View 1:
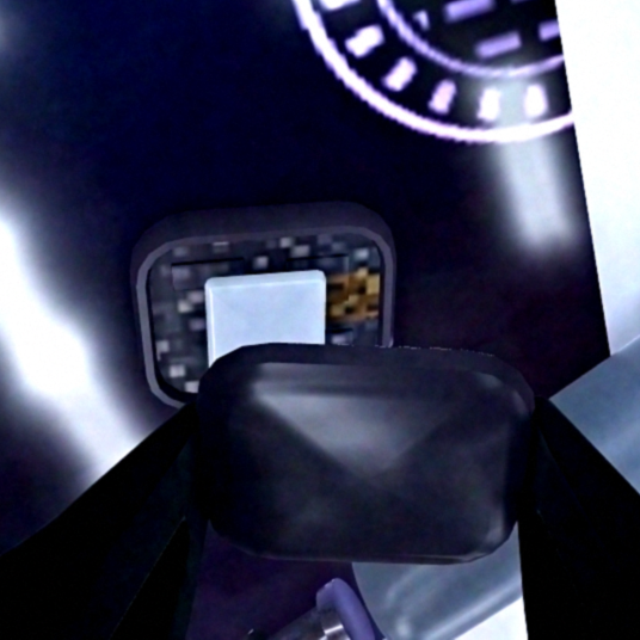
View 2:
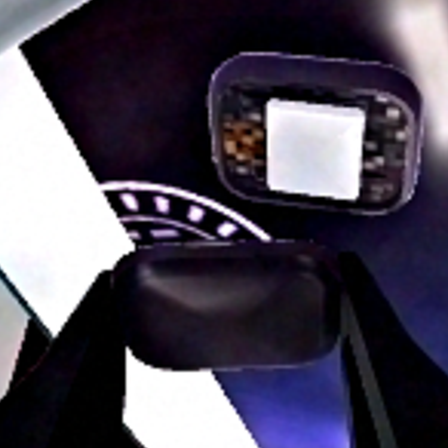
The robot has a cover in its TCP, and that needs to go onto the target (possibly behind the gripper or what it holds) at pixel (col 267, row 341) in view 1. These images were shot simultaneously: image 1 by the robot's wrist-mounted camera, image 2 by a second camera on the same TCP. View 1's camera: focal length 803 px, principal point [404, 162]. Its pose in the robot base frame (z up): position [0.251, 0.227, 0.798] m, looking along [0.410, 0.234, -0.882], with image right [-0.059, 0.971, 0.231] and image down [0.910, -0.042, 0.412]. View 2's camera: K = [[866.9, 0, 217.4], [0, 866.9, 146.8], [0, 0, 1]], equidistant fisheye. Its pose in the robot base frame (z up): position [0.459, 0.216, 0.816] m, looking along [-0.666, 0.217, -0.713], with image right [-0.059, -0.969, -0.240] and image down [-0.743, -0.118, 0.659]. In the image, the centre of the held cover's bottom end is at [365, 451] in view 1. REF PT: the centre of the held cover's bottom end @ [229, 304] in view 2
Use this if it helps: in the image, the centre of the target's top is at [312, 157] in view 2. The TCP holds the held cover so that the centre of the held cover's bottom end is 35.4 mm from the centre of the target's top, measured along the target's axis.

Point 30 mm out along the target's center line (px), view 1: [285, 473]
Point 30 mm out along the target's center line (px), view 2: [286, 265]
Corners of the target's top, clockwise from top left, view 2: [263, 106], [364, 118], [357, 203], [266, 192]
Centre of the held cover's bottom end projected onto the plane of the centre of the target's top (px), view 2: [266, 176]
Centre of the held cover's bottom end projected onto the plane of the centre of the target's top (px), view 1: [326, 300]

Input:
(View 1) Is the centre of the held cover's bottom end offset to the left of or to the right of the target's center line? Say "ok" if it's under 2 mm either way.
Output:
Right

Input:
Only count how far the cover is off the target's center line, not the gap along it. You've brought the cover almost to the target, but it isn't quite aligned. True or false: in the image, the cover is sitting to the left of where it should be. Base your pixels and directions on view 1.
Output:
False

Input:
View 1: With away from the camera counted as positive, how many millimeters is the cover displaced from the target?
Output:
-5.8 mm

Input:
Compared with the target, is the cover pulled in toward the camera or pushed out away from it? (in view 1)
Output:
Pulled in

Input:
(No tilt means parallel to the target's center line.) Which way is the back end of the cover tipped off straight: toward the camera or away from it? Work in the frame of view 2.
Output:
The back end is tipped toward the camera.

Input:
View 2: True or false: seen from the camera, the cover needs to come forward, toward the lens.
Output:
True
